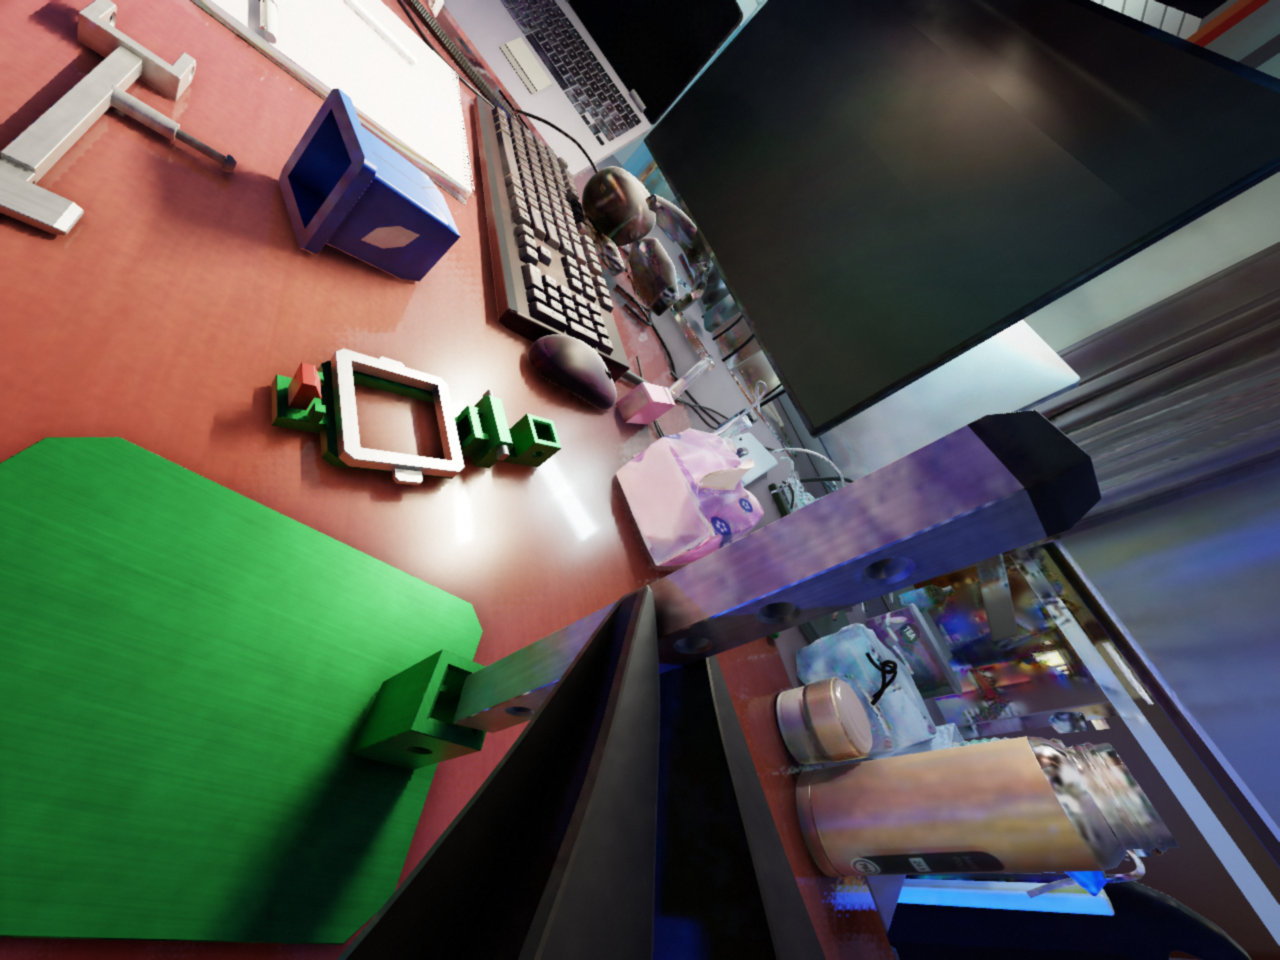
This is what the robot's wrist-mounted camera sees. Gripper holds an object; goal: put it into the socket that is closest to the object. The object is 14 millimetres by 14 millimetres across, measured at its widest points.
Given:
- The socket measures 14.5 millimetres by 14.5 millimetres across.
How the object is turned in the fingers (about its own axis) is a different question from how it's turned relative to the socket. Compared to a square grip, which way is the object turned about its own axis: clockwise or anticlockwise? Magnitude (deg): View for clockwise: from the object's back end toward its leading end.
Anticlockwise, 6 deg
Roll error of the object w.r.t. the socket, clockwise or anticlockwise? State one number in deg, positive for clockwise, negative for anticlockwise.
-3
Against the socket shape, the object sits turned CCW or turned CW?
CCW
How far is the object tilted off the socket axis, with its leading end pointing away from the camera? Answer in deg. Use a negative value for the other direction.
0
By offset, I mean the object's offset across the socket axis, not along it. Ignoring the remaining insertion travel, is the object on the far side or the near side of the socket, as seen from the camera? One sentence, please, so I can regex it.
It is on the far side.
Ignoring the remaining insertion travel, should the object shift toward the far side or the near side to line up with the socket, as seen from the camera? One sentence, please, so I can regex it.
It should shift toward the near side.
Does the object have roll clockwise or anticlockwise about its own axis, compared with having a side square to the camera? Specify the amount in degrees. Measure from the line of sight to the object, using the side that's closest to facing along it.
Clockwise, 33 deg
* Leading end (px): (475, 706)
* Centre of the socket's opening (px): (461, 698)
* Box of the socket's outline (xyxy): [428, 665, 489, 732]
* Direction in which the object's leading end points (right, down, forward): [-0.72, 0.49, 0.49]
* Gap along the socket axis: 1.3 mm
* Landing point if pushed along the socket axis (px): (473, 706)
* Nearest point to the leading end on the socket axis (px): (463, 697)
